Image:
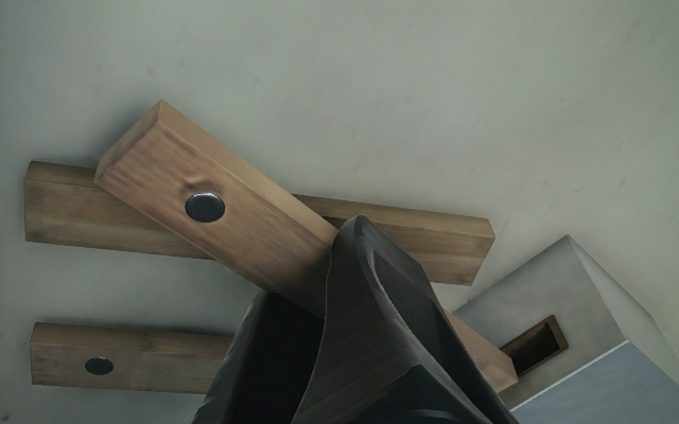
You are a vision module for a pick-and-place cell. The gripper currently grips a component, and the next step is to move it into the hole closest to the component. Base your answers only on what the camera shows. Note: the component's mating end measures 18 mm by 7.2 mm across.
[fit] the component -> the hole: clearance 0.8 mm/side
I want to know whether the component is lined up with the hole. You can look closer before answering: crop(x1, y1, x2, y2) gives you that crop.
crop(360, 184, 600, 424)
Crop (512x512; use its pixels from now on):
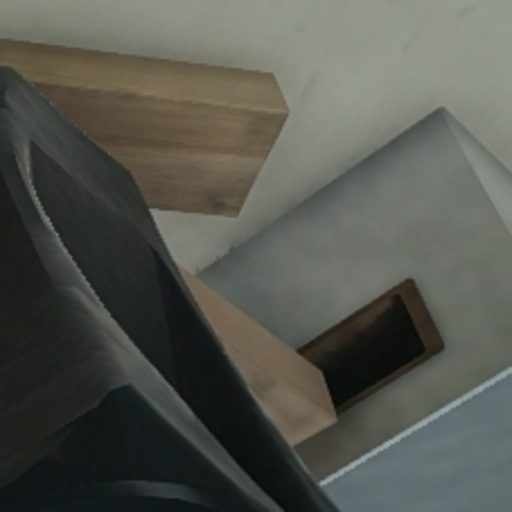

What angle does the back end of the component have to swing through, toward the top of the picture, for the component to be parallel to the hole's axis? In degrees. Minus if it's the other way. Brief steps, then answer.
Leading end at [268, 431]
10 mm back along its center line: [219, 397]
If it were straight, that would be at [219, 397]
The difference has a component of 0.0 px toward the top of the picture
At about 8.77 px/mm, that's 0.0 / 8.77 = 0.0 mm
Its back end leans asin(0.0 / 10) = 0° that way
Answer: 0

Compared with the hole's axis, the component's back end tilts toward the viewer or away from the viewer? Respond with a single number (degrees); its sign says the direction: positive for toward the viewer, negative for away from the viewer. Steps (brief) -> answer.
Leading end at [268, 431]
10 mm back along its center line: [219, 397]
If it were straight, that would be at [219, 397]
The difference has a component of 0.5 px away from the viewer
At about 6.64 px/mm, that's 0.5 / 6.64 = 0.1 mm
Its back end leans asin(0.1 / 10) = 1° that way, so its leading end points toward the viewer
Answer: -1

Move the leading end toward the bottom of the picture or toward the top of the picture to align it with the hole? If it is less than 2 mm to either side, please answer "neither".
up

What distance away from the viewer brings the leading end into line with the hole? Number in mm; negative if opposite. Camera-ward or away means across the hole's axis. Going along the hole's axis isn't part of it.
-3.0

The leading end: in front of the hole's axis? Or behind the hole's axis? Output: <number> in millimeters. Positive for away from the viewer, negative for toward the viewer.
3.0

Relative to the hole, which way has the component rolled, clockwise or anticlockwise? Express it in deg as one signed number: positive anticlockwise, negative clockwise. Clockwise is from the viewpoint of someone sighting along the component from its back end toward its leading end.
-3
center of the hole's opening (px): [342, 365]
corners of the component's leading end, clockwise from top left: [202, 439], [322, 370], [339, 422], [215, 491]
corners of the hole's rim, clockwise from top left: [264, 378], [398, 292], [427, 351], [286, 438]

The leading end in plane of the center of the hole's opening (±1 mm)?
yes
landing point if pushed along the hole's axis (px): [272, 433]
